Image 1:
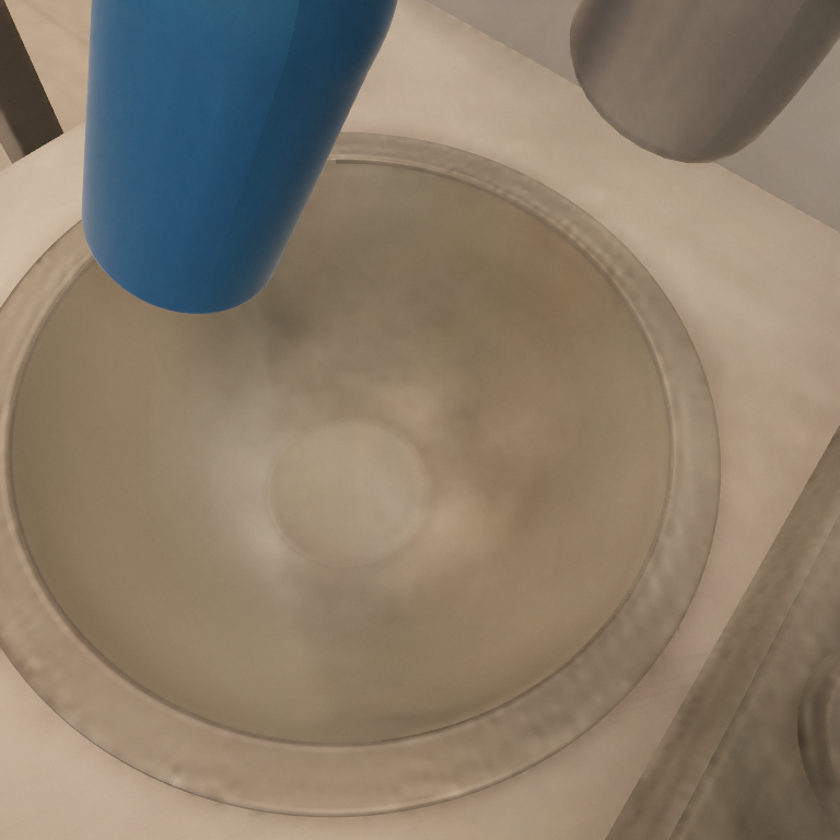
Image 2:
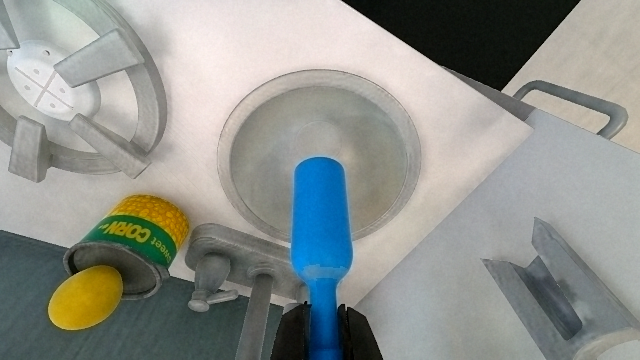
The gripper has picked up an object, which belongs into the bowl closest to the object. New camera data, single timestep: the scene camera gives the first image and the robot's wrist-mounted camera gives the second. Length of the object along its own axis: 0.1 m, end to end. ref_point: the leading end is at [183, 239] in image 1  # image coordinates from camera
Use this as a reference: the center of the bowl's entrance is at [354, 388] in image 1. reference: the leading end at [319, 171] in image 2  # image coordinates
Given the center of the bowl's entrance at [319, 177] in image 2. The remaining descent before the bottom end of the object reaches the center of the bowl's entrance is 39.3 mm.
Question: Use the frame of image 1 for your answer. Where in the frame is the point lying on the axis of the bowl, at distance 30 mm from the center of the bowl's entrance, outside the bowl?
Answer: [352, 304]

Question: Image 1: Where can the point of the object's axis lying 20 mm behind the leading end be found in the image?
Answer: [204, 159]

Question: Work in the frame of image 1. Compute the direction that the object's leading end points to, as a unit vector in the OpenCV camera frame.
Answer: [-0.43, 0.37, 0.82]

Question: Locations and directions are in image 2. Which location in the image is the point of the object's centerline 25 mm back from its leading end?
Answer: [320, 205]

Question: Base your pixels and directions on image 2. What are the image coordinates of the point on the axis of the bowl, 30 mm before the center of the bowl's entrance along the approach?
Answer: [320, 199]

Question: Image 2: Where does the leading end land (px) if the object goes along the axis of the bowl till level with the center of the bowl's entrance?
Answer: [318, 144]

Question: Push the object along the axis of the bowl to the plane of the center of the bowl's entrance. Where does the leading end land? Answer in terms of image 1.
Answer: [223, 363]

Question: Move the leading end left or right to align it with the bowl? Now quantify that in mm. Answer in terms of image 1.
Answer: 27 mm right

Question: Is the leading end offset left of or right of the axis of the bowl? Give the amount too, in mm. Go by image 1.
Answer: 27 mm left

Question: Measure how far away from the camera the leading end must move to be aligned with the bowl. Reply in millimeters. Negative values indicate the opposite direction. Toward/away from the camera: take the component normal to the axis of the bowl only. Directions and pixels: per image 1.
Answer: -12

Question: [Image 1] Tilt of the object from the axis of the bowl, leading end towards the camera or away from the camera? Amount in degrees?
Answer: 8° away

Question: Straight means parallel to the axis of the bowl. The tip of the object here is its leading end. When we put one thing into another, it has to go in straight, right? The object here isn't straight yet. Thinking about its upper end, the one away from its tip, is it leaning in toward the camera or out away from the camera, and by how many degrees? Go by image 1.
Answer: In toward the camera, 8 degrees.

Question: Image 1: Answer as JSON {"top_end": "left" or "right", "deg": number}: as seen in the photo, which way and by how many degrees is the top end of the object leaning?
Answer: {"top_end": "right", "deg": 20}
